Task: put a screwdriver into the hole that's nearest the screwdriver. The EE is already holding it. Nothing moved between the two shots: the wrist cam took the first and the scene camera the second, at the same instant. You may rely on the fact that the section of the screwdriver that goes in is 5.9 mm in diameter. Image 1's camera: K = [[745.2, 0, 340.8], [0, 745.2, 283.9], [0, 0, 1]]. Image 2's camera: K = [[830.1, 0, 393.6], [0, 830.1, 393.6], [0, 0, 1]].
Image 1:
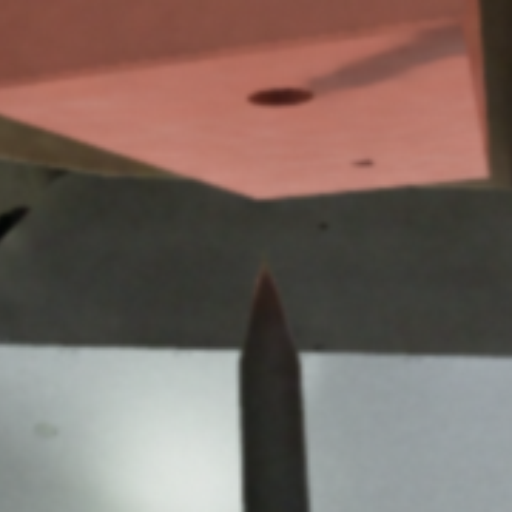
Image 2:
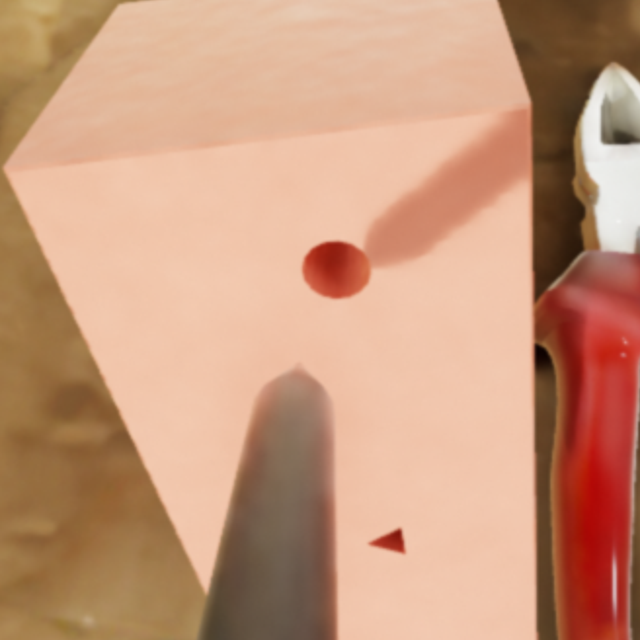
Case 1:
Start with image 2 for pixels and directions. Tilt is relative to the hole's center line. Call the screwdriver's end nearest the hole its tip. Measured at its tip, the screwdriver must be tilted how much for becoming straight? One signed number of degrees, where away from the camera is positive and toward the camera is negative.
-22°

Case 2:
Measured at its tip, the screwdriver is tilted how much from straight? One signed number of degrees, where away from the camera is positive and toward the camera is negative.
+22°

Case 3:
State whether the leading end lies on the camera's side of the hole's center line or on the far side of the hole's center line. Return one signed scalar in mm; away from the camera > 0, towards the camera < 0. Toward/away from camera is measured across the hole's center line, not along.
-0.8

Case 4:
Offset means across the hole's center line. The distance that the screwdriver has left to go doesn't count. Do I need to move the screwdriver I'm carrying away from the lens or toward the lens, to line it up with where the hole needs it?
I need to move it away from the lens.

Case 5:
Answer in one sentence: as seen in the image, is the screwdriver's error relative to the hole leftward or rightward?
Its error is leftward.

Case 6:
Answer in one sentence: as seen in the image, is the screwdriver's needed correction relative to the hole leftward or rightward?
Its needed correction is rightward.
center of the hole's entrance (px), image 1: [281, 97]
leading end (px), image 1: [263, 249]
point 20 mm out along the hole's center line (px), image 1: [293, 292]
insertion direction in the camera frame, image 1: [-0.07, -1.00, 0.01]
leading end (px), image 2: [299, 361]
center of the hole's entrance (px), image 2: [336, 270]
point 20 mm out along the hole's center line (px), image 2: [327, 407]
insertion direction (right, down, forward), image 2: [-0.01, -0.67, 0.74]
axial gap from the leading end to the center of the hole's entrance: 15.5 mm
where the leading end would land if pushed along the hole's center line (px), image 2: [310, 261]
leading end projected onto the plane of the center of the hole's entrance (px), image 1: [254, 97]
